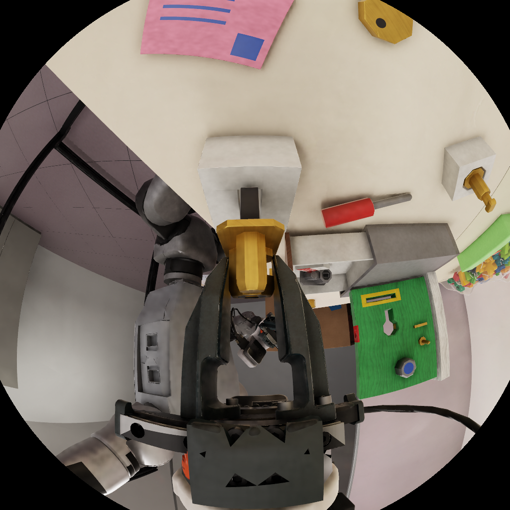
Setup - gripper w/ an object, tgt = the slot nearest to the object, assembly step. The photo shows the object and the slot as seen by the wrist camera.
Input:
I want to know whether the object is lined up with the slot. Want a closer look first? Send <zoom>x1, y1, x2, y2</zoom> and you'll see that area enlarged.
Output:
<zoom>140, 140, 350, 350</zoom>
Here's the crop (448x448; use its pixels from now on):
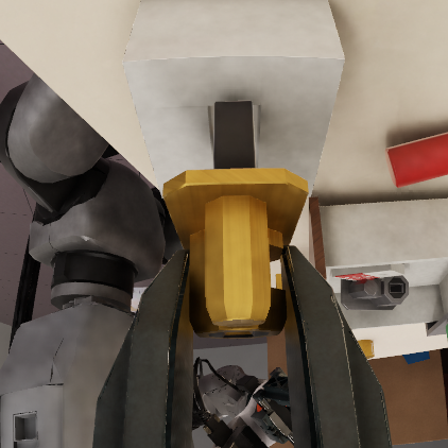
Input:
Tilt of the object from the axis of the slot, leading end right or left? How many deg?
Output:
left, 1°
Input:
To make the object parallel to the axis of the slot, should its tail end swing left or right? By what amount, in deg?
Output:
left, 1°
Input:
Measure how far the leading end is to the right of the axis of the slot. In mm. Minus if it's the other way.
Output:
-0.4
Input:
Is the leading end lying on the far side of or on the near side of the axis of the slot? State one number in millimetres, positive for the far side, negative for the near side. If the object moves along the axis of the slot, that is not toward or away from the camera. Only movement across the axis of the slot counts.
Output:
-10.3
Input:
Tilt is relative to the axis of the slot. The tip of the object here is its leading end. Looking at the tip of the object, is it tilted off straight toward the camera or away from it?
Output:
Toward
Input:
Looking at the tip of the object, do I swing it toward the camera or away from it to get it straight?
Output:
Away
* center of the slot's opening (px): [235, 140]
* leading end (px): [233, 126]
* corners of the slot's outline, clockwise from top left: [208, 107], [259, 106], [256, 169], [214, 169]
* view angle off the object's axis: 55°
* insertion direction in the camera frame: [-0.01, -0.90, 0.43]
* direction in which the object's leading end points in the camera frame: [-0.03, -0.95, 0.32]
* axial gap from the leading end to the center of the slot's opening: 3.5 mm
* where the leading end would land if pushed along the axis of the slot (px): [233, 117]
